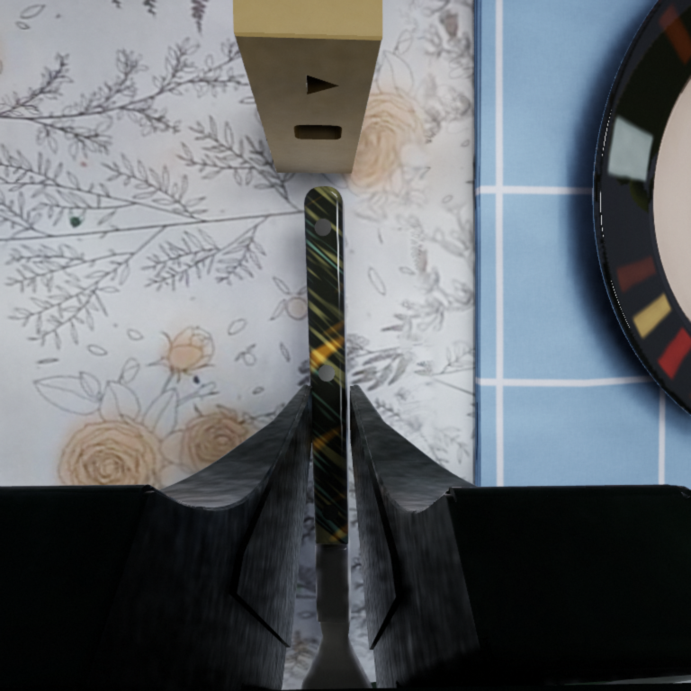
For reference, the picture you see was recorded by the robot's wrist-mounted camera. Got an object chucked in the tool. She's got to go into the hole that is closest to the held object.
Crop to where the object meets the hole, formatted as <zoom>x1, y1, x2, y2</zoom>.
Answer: <zoom>190, 60, 460, 330</zoom>
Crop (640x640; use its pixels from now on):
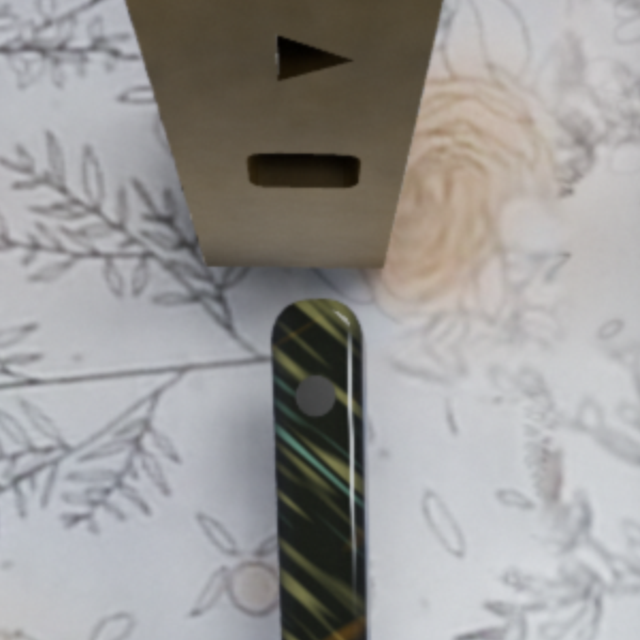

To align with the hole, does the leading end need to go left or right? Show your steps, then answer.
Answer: Leading end at [318, 304], hole at [303, 171]
Gap along the axis ≈ 16.8 mm
Pushed straight in, it lands at [317, 176]
Its miss has a component of 13.0 px right
Scale that way ≈ 7.51 px/mm
Offset = 13.0 / 7.51 = 1.7 mm
So: Left

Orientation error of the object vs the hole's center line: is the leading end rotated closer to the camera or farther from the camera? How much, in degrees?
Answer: 0°

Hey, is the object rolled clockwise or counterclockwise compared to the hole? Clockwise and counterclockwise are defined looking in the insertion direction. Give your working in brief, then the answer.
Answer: Across its leading end, its midline runs from [284, 306] to [352, 302]
Matched to the hole, that would run from [283, 304] to [352, 304]
So it's rolled about 10° counterclockwise
So: Counterclockwise

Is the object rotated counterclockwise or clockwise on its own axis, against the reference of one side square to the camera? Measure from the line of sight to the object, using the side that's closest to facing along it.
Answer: Counterclockwise
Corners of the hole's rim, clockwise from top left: [245, 152], [361, 154], [357, 188], [250, 186]
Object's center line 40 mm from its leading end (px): [325, 600]
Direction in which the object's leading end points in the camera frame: [-0.02, -1.00, -0.07]
